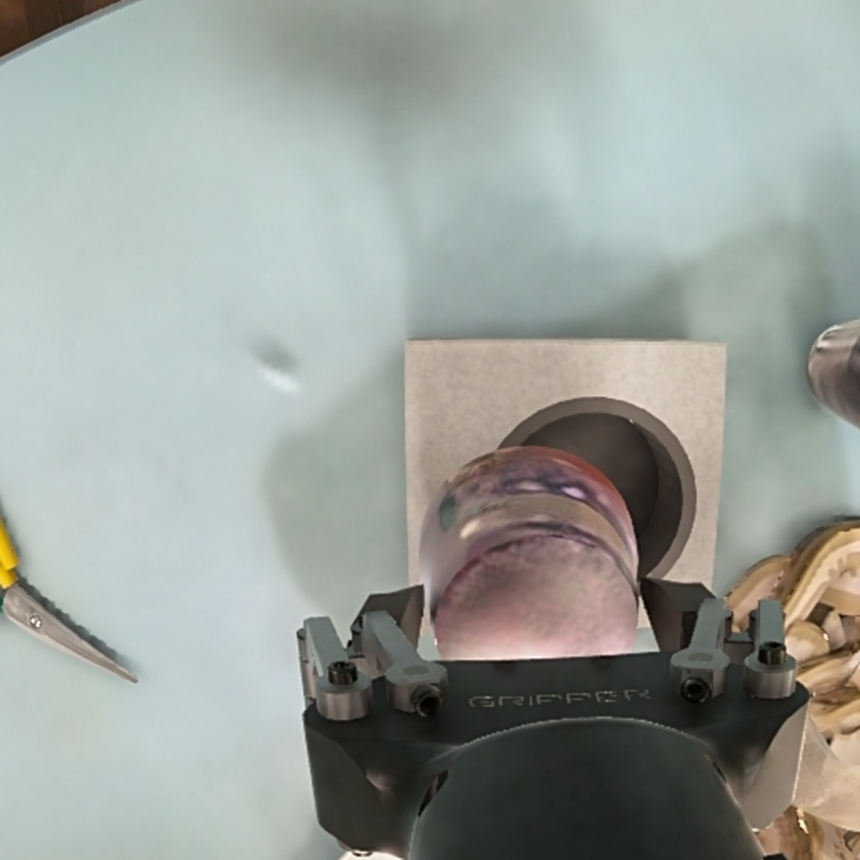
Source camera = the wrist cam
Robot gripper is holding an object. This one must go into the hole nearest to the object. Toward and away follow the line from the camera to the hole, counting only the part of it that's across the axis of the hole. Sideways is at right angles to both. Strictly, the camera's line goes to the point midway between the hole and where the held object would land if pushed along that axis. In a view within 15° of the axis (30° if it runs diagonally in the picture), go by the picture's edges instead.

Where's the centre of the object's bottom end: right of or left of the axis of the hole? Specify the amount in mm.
30.7 mm left
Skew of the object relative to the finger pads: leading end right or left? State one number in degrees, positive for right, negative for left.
-1
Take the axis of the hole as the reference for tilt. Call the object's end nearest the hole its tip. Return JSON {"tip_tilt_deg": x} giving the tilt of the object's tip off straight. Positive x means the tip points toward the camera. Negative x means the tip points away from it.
{"tip_tilt_deg": 2}
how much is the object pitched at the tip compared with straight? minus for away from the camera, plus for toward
+2°
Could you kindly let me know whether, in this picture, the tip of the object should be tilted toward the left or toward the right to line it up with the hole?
The tip should be tilted toward the left.
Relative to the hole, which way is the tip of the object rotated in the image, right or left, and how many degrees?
Right, 4 degrees
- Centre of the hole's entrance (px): (590, 509)
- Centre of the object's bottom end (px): (526, 550)
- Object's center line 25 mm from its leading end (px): (530, 578)
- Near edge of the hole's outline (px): (546, 423)
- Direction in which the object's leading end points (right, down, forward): [0.01, -0.20, 0.98]
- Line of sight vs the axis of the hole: 20 deg
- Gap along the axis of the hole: 35.0 mm
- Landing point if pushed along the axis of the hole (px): (517, 524)
